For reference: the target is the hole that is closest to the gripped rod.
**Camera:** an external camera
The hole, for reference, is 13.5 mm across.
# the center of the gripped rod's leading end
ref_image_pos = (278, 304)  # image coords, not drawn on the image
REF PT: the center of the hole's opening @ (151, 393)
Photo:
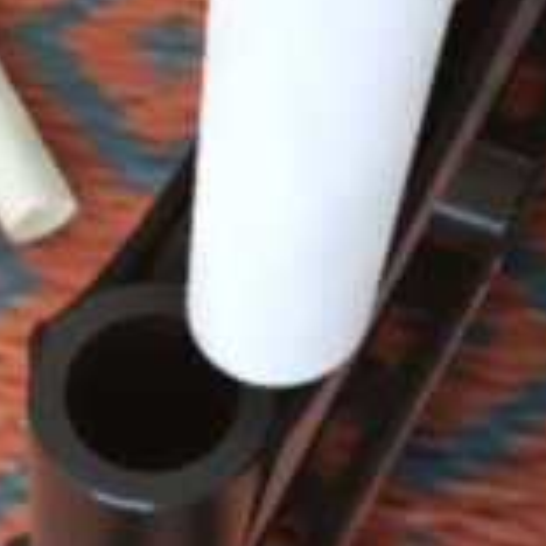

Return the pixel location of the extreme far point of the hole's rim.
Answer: (164, 314)
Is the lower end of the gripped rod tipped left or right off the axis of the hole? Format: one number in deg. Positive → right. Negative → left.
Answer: 1
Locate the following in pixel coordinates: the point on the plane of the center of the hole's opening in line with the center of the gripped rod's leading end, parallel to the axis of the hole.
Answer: (271, 337)
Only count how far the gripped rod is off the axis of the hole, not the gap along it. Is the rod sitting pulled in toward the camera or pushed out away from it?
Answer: Pushed out away from the camera, 5.9 mm.
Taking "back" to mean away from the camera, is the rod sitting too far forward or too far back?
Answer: too far back
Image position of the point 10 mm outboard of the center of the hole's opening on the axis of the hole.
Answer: (156, 343)
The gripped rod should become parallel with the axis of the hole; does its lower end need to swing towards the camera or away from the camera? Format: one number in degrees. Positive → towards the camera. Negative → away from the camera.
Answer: 1
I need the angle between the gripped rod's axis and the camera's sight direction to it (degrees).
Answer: 23°
